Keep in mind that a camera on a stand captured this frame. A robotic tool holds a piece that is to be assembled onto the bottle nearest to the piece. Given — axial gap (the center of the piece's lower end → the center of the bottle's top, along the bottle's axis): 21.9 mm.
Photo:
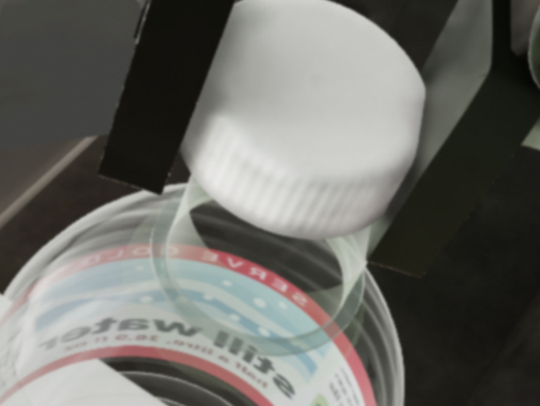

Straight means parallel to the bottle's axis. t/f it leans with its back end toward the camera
true
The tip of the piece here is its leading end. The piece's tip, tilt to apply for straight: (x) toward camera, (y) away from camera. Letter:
x
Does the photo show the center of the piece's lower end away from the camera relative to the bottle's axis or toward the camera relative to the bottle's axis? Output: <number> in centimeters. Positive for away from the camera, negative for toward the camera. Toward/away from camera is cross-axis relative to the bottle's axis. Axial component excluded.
0.11
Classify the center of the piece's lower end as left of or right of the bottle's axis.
left
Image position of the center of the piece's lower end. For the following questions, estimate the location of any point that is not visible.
(293, 140)
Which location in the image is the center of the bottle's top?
(262, 257)
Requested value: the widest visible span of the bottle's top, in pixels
221 px
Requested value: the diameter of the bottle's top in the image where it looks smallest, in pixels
172 px
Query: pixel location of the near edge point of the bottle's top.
(225, 340)
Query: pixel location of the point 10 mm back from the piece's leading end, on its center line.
(317, 87)
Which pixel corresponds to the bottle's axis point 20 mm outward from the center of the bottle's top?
(305, 166)
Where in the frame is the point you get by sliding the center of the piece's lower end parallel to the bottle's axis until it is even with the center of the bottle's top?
(247, 243)
